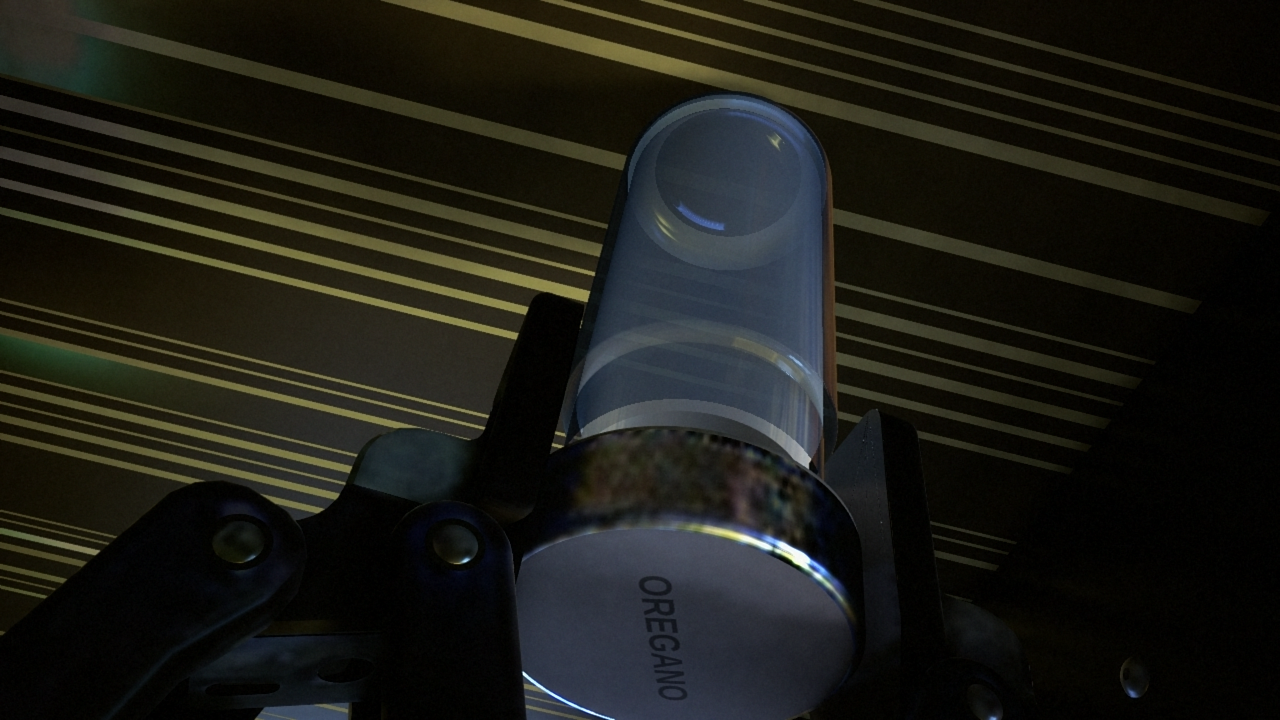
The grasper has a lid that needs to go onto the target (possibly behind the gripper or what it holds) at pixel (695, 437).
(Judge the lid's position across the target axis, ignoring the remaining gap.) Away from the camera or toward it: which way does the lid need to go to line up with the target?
away
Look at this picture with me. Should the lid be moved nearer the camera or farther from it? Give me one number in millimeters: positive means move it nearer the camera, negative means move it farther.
-12 mm
